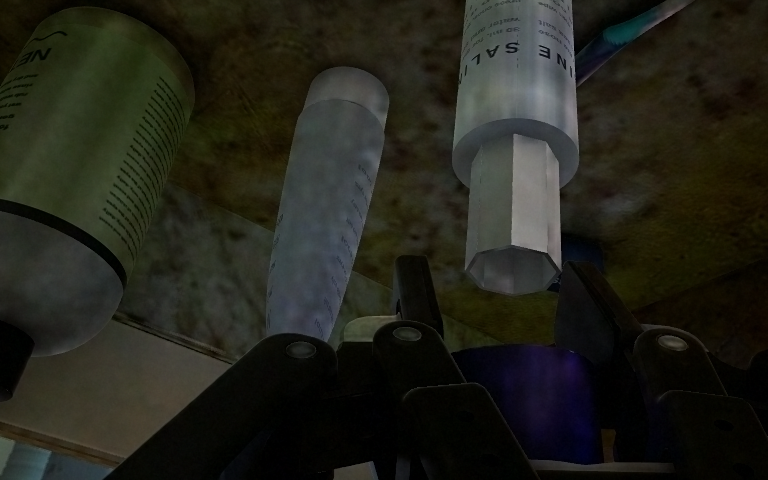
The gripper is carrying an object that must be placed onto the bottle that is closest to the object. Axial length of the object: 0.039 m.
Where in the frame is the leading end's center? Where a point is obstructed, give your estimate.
(507,371)
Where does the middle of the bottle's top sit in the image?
(512,271)
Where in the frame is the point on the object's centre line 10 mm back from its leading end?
(510,419)
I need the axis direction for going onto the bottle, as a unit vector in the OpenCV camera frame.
[0.12, -0.82, 0.57]
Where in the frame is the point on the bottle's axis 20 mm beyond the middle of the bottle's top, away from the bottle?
(511,343)
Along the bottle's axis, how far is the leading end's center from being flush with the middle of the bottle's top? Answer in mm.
32.9 mm
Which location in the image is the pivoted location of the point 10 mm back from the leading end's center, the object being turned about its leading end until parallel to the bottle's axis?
(506,417)
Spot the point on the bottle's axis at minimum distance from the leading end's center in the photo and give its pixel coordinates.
(510,395)
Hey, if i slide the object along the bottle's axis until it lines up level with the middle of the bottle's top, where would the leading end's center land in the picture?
(510,243)
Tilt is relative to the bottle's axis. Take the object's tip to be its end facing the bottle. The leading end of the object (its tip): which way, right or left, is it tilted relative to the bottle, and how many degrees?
Left, 5°
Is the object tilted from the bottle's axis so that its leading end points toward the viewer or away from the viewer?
Toward
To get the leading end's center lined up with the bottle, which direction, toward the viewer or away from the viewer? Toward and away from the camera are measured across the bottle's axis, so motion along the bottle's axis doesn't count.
Away
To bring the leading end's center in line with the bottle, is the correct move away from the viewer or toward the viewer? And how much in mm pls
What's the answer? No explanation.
12.2 mm away
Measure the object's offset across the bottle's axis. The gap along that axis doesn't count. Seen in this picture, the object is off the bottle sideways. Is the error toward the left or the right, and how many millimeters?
Toward the left, 0.7 mm
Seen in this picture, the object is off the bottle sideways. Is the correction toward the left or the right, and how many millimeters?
Toward the right, 0.7 mm
